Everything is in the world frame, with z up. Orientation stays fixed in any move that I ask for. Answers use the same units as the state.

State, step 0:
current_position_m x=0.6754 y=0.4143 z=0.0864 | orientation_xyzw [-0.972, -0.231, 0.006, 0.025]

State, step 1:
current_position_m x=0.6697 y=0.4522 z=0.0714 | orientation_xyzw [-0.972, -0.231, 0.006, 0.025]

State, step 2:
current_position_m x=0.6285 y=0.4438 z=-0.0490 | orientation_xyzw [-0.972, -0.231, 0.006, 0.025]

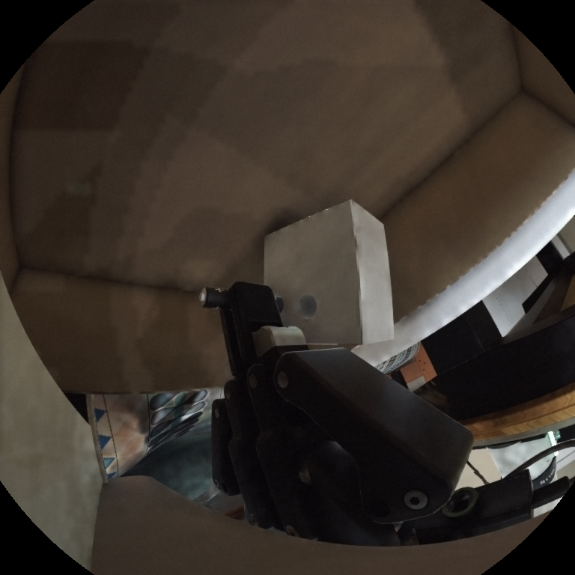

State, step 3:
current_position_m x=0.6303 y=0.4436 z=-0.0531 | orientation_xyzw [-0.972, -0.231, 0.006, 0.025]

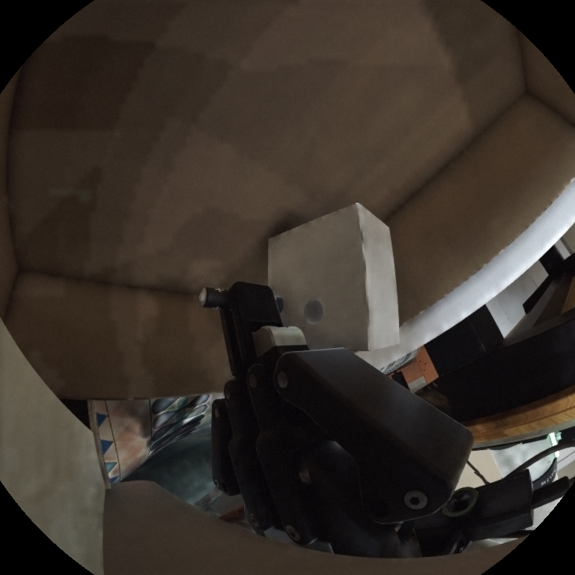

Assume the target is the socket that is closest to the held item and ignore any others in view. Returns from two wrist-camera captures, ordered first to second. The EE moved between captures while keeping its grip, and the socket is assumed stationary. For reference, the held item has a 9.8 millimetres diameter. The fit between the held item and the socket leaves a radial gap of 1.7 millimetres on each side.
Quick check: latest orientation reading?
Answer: [-0.972, -0.231, 0.006, 0.025]

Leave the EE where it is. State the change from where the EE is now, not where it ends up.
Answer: x=0.0000 y=0.0000 z=0.0000

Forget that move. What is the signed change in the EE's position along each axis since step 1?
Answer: x=-0.0394 y=-0.0086 z=-0.1245
